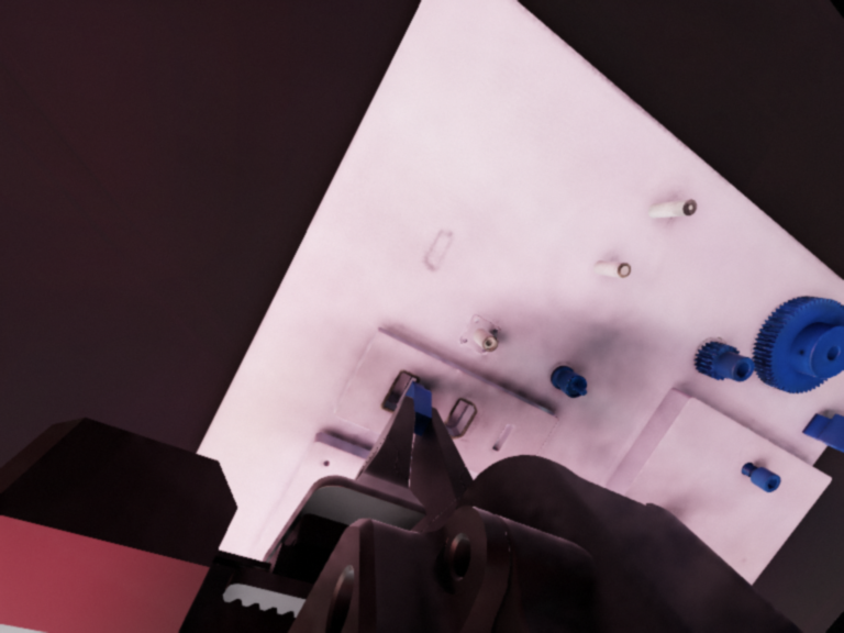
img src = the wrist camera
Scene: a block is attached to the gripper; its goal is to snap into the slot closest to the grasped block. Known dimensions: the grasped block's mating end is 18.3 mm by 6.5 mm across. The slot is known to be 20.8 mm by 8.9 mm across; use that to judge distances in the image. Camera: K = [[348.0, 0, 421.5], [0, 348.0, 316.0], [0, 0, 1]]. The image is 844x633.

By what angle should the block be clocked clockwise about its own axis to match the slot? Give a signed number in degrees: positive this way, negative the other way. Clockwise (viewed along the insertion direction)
1

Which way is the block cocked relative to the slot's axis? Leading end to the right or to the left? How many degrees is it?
0 deg

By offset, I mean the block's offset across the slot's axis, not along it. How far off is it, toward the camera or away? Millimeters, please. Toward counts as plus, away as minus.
-4 mm

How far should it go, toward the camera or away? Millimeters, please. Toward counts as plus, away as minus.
+4 mm

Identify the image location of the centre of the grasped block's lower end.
[409, 398]

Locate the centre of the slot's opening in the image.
[400, 392]

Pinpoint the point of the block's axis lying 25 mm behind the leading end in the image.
[417, 422]

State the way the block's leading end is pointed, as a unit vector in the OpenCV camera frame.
[-0.17, -0.20, 0.96]

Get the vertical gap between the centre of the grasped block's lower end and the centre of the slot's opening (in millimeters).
1 mm

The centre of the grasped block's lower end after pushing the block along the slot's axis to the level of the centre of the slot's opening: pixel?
[409, 397]

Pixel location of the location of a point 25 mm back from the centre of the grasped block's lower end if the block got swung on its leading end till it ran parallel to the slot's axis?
[417, 423]

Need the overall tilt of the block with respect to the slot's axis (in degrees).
1 deg
